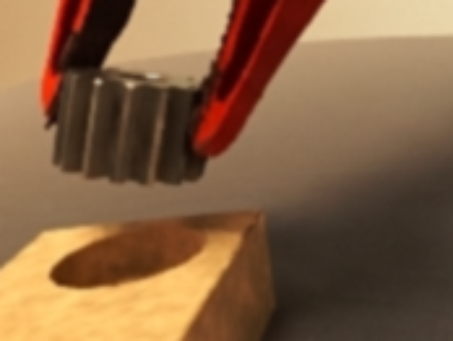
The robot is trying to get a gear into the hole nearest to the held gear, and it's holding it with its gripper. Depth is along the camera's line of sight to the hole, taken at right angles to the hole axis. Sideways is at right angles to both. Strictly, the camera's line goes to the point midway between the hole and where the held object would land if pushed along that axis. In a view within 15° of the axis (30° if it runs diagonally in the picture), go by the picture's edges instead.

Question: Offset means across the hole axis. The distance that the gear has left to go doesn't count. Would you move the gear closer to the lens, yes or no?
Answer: Yes

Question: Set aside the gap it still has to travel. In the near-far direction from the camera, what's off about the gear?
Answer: It's too far from the camera.

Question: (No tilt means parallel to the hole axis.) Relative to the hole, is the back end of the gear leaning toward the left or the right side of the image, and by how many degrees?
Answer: Toward the right side, 17 degrees

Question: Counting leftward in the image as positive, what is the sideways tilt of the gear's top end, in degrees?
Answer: -17°

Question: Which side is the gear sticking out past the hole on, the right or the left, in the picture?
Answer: right
